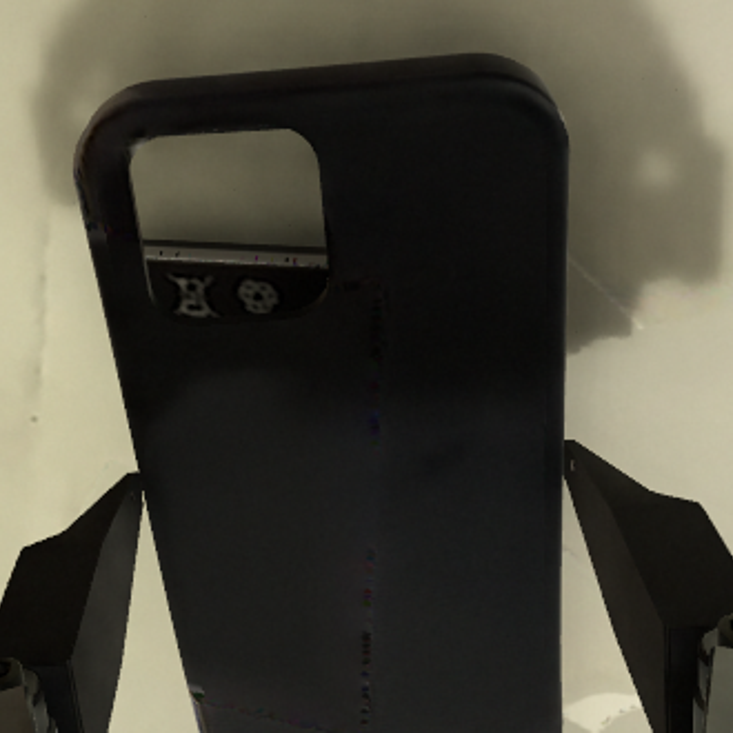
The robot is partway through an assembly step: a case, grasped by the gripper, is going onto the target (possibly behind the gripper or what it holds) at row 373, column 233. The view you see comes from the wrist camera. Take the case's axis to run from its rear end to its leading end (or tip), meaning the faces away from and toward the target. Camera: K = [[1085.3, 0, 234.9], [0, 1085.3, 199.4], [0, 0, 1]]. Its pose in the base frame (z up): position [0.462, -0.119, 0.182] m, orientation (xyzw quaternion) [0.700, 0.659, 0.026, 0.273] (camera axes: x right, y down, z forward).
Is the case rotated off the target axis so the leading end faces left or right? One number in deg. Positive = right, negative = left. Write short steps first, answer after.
Leading end at (349, 458)
10 mm back along its center line: (352, 497)
If it were straight, that would be at (336, 493)
The difference has a component of 16.2 px right
At about 5.77 px/mm, that's 16.2 / 5.77 = 2.8 mm
Its rear end leans asin(2.8 / 10) = 16° that way, so its leading end points left
Final answer: -16

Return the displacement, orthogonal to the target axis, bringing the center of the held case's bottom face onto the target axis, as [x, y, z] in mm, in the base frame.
[-5.0, -28.2, 0.0]

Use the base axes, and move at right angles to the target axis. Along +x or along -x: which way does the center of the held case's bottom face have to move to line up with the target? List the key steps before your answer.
Move right ≈ -27.3 mm, along [0.46, 0.89, 0.00]
Move farther from the camera ≈ 8.5 mm, along [0.89, -0.46, 0.00]
x: -27.3 × 0.46 + 8.5 × 0.89 = -5.0 mm
Final answer: -x

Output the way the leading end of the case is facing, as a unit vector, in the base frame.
[-0.09, -0.27, -0.96]

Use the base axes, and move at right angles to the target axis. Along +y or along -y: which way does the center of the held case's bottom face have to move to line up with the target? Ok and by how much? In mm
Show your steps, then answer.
Move right ≈ -27.3 mm, along [0.46, 0.89, 0.00]
Move farther from the camera ≈ 8.5 mm, along [0.89, -0.46, 0.00]
y: -27.3 × 0.89 + 8.5 × -0.46 = -28.2 mm
Final answer: 28.2 mm -y

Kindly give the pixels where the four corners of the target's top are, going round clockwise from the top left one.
(97, 251), (346, 264), (366, 493), (137, 464)

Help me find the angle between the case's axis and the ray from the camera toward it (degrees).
42

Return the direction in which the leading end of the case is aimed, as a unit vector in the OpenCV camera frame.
[0.05, -0.48, 0.87]

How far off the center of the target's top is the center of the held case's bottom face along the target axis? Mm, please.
16.9 mm

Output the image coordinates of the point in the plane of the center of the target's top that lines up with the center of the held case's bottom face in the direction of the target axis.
(369, 405)

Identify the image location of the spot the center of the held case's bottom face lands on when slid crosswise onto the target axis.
(204, 422)
